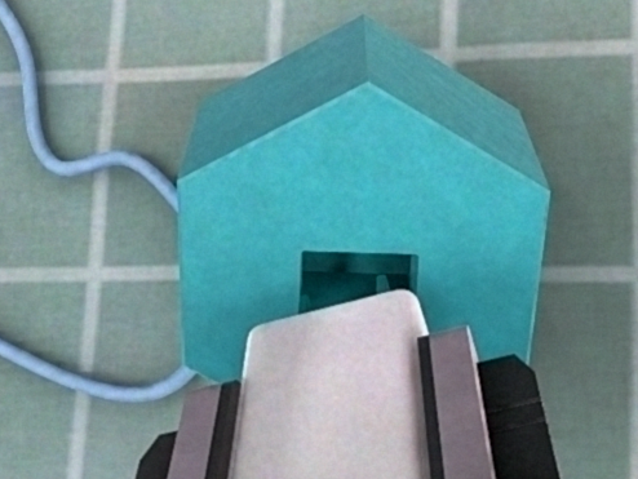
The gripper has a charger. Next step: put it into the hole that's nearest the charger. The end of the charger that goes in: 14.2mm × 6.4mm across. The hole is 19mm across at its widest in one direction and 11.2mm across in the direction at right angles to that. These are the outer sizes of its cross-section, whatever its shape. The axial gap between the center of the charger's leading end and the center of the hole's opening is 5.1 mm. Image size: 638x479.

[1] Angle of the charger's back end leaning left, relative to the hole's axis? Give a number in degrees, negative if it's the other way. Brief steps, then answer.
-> Leading end at [347, 300]
30 mm back along its center line: [345, 410]
If it were straight, that would be at [348, 401]
The difference has a component of 3.4 px left
At about 7.27 px/mm, that's 3.4 / 7.27 = 0.5 mm
Its back end leans asin(0.5 / 30) = 1° that way, so its leading end points right
So: 1
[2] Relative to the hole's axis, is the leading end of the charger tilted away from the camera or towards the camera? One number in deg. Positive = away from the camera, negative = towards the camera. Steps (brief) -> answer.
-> If it were straight, the charger would be seen about 28° from end-on
It's seen about 30° from end-on
Its back end leans 30 - 28 = 2° away from the camera, so its leading end points towards the camera
So: -2
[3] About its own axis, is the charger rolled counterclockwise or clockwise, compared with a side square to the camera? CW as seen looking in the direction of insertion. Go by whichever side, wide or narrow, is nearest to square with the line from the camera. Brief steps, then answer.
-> Across its leading end, its midline runs from [304, 311] to [390, 289]
Square to the camera, that would run from [302, 300] to [392, 301]
So it's rolled about 17° counterclockwise
So: Counterclockwise
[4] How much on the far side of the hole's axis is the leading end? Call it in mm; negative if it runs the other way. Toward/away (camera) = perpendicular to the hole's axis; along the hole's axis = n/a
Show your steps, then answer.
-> Leading end at [347, 300], hole at [358, 283]
Gap along the axis ≈ 5.1 mm
Pushed straight in, it lands at [347, 286]
Its miss has a component of 2.2 px away from the camera
Scale that way ≈ 5.51 px/mm
Offset = 2.2 / 5.51 = 0.4 mm
So: 0.4
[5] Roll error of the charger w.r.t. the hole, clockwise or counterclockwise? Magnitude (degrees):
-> Counterclockwise, 19 degrees
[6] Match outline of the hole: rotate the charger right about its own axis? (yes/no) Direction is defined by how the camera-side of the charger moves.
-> Yes
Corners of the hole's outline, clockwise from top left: [300, 250], [419, 254], [414, 315], [298, 312]
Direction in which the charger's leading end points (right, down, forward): [0.05, -0.52, 0.86]
